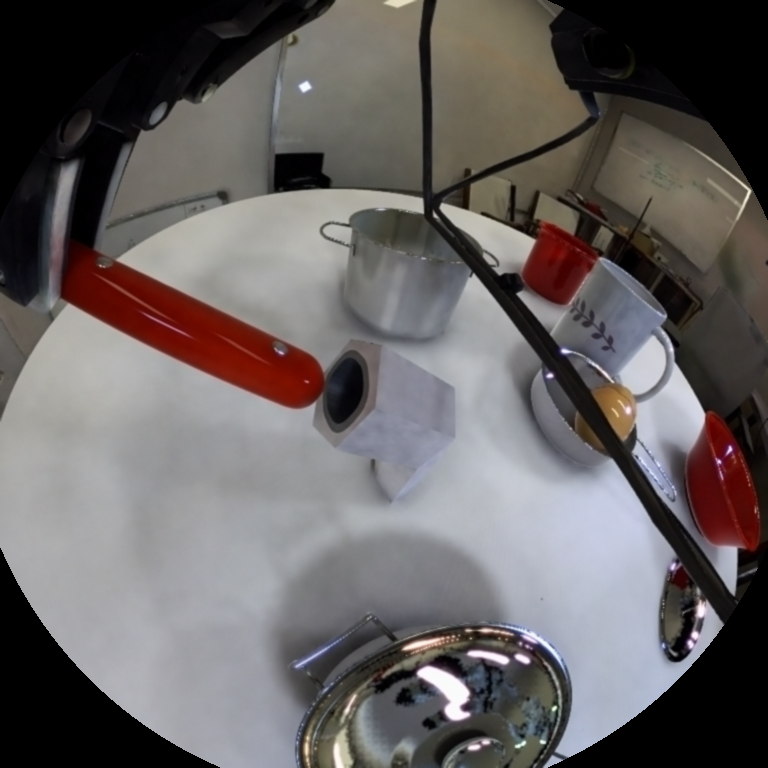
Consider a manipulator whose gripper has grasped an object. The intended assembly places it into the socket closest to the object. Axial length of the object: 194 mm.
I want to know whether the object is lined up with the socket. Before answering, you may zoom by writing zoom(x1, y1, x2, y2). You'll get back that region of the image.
zoom(110, 190, 400, 480)
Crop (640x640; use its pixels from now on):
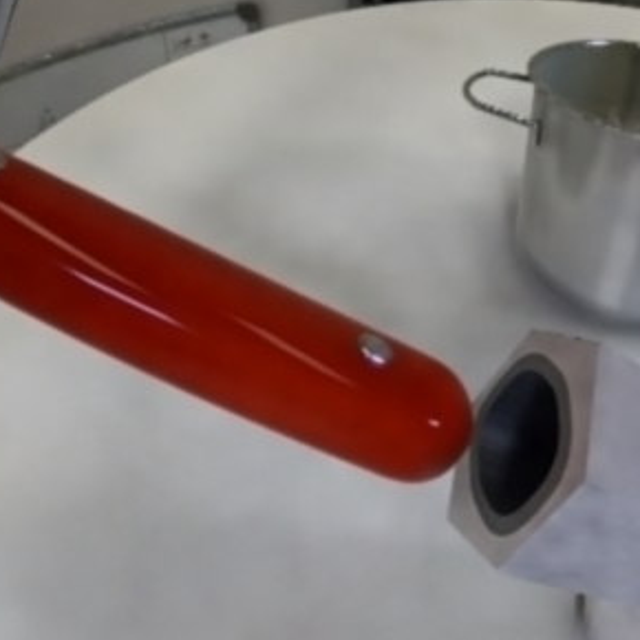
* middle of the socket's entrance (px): (514, 439)
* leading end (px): (464, 438)
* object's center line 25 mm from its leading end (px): (287, 363)
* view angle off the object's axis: 65 degrees
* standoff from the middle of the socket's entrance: 5.2 mm
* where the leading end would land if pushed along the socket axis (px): (497, 451)

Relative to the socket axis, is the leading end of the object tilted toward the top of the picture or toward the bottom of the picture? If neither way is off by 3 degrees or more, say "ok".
ok

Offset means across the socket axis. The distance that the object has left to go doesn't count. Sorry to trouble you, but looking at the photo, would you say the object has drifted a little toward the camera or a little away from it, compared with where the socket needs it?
away

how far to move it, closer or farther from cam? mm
closer, 3.1 mm
